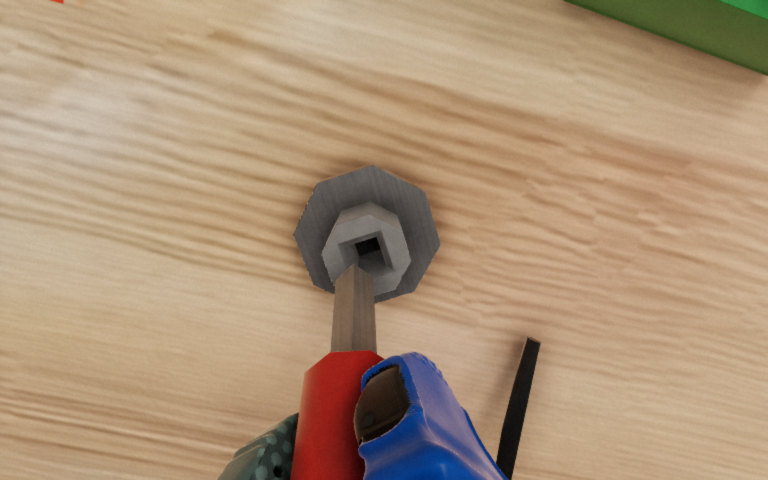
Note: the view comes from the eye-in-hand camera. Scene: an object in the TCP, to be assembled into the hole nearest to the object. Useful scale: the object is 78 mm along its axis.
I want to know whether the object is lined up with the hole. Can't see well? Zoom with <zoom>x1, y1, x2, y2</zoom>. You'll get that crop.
<zoom>250, 220, 440, 410</zoom>
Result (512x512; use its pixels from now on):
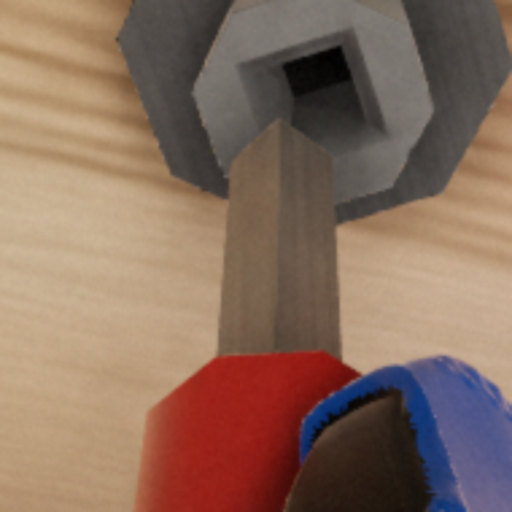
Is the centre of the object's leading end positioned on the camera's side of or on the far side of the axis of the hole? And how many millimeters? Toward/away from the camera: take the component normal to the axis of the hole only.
3.8 mm to the far side
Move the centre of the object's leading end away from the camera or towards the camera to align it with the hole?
Towards
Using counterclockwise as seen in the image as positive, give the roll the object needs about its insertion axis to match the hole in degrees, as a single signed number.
-29
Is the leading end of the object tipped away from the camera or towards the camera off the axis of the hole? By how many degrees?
18 deg towards
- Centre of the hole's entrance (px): (313, 102)
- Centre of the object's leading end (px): (282, 149)
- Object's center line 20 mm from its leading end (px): (280, 293)
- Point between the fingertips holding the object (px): (295, 480)
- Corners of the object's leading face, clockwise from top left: (233, 151), (279, 110), (331, 147), (285, 186)
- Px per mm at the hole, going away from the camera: 8.9
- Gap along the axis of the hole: 5.0 mm
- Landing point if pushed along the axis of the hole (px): (284, 133)
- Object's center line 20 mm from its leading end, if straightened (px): (270, 230)
